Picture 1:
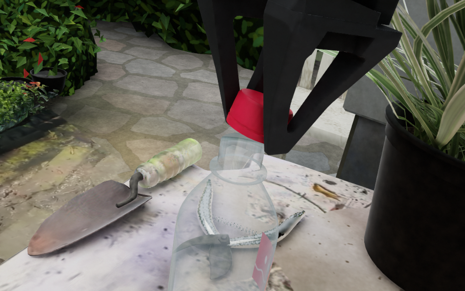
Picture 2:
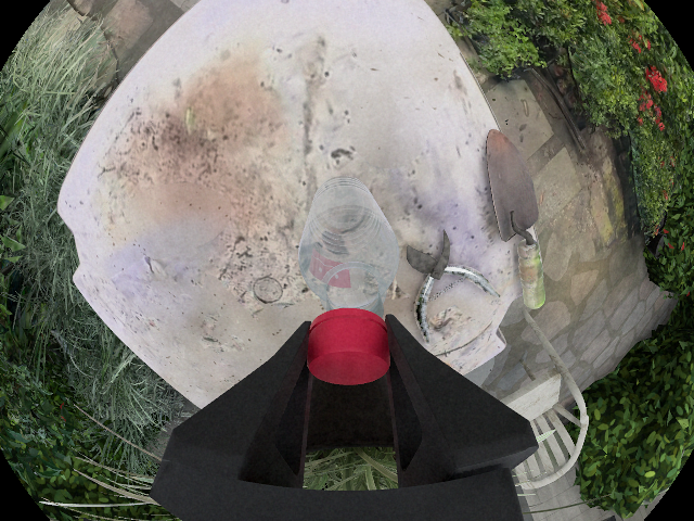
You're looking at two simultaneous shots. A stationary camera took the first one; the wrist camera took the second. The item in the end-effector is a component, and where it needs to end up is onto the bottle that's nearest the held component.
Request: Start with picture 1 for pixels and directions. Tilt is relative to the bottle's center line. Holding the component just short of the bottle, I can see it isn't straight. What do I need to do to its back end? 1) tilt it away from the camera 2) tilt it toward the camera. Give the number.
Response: 2

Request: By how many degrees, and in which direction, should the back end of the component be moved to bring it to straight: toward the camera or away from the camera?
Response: 7°, toward the camera

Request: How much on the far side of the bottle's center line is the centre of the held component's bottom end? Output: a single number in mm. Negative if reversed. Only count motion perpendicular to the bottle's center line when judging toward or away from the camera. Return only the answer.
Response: -1.0

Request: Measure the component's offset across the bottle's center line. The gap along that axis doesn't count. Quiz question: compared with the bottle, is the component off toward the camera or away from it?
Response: Toward it

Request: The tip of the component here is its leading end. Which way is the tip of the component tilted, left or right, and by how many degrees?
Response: Left, 14 degrees

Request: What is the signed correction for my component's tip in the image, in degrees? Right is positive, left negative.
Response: 14°
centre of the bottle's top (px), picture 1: x=243, y=143
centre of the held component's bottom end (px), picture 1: x=253, y=130
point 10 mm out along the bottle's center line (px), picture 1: x=246, y=126
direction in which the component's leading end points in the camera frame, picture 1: [-0.40, 0.86, 0.32]
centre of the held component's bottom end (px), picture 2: x=348, y=331
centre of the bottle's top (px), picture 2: x=355, y=313
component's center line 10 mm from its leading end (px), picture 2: x=348, y=352
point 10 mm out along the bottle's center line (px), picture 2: x=356, y=328
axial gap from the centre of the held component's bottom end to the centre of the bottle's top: 8.9 mm
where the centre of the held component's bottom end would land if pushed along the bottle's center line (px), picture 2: x=347, y=318
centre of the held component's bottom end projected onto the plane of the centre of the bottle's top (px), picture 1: x=250, y=145

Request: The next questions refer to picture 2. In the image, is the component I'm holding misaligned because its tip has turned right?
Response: Yes

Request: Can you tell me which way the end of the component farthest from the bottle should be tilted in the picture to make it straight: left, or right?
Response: Right
